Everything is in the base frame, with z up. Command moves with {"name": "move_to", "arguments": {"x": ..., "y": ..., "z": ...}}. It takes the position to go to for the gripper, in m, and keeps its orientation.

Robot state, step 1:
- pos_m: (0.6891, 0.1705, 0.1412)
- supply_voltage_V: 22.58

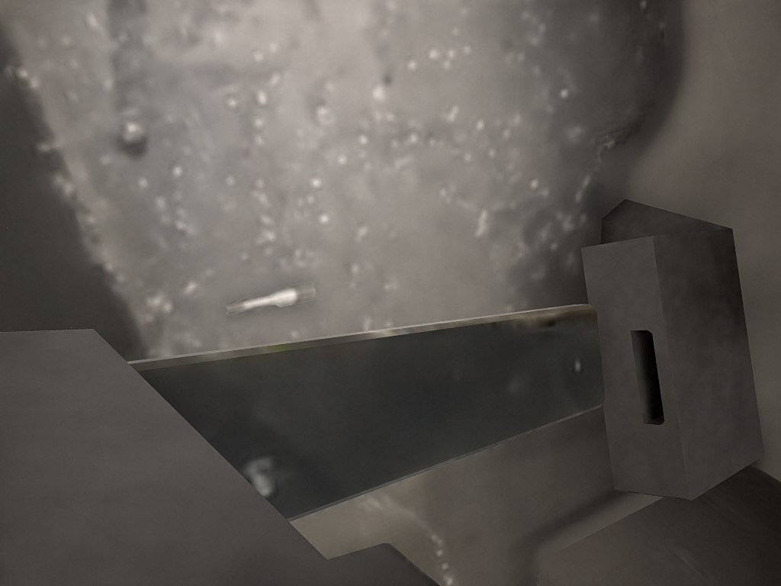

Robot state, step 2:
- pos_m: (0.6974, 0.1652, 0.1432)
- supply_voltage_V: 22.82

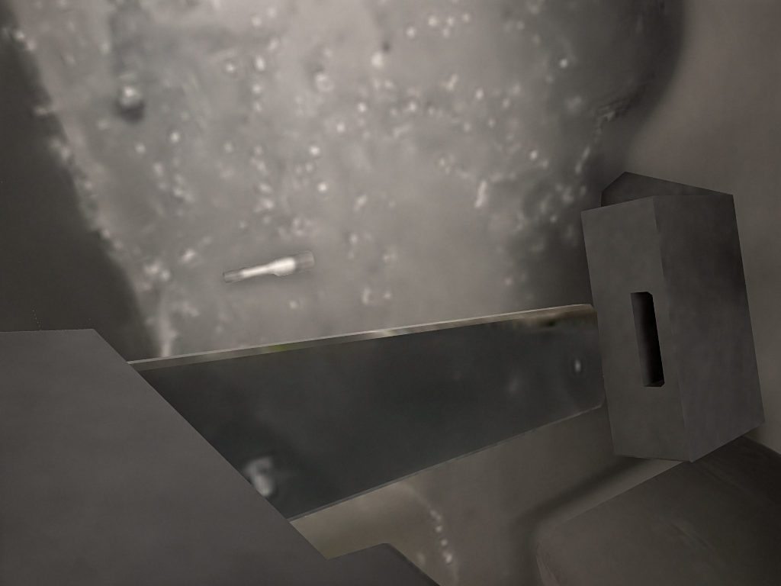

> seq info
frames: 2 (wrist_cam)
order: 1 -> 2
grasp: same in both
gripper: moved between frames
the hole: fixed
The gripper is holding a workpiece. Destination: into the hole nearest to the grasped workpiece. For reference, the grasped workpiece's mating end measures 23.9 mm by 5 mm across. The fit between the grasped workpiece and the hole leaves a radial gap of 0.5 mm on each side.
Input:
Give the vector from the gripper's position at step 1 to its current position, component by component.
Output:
(0.0083, -0.0053, 0.0020)
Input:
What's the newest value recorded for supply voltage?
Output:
22.82 V
